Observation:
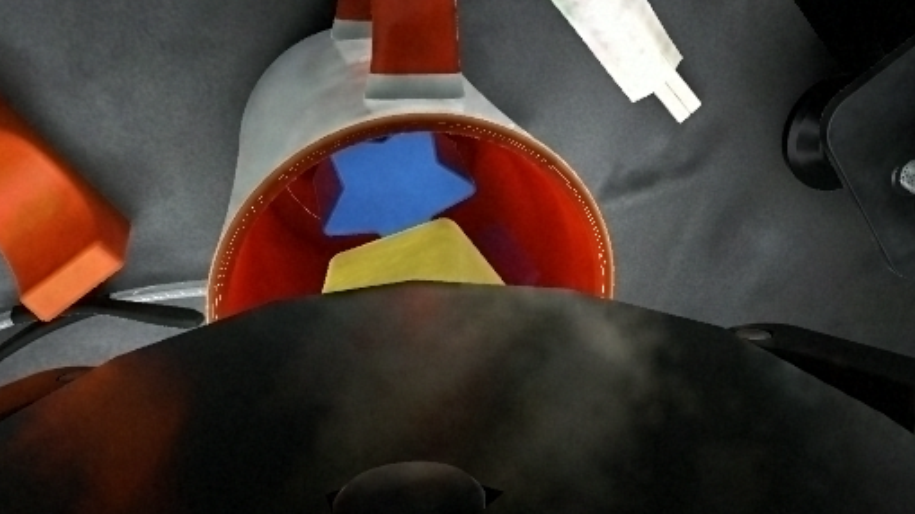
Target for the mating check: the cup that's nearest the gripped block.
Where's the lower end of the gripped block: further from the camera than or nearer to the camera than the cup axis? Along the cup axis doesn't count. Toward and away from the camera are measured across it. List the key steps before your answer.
Leading end at (419, 311), cup at (420, 311)
Gap along the axis ≈ 12.2 mm
Pushed straight in, it lands at (410, 284)
Its miss has a component of 28.9 px nearer to the camera
Scale that way ≈ 4.0 px/mm
Offset = 28.9 / 4.0 = 7.2 mm
So: nearer

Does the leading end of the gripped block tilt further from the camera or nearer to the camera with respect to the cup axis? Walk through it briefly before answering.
Leading end at (419, 311)
10 mm back along its center line: (419, 330)
If it were straight, that would be at (427, 335)
The difference has a component of 7.1 px nearer to the camera
At about 4.33 px/mm, that's 7.1 / 4.33 = 1.6 mm
Its tail end leans asin(1.6 / 10) = 9° that way, so its leading end points further from the camera
So: further
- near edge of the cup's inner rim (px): (363, 141)
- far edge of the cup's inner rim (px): (468, 452)
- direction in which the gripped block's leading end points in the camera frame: [-0.09, -0.35, 0.93]
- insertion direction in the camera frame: [-0.24, -0.46, 0.86]
